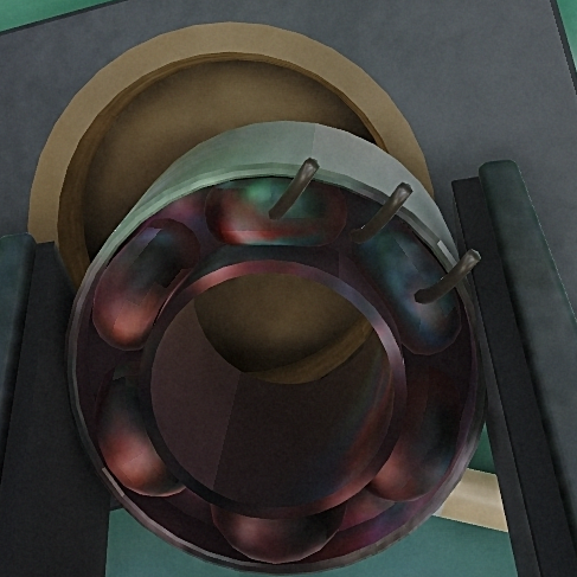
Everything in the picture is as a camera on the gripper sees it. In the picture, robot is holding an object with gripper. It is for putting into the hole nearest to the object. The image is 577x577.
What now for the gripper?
Tilt the object's rear end 8 degrees toward the top of the picture, pivoting on its leading end. Shift the object 8.1 mm to the left and 7.4 mm toward the top of the picture. Then guide it straight in.
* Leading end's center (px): (287, 289)
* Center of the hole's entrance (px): (230, 226)
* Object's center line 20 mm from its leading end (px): (279, 338)
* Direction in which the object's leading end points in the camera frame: [0.08, -0.12, 0.99]
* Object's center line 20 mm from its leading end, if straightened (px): (285, 313)
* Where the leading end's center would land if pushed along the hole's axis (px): (288, 279)
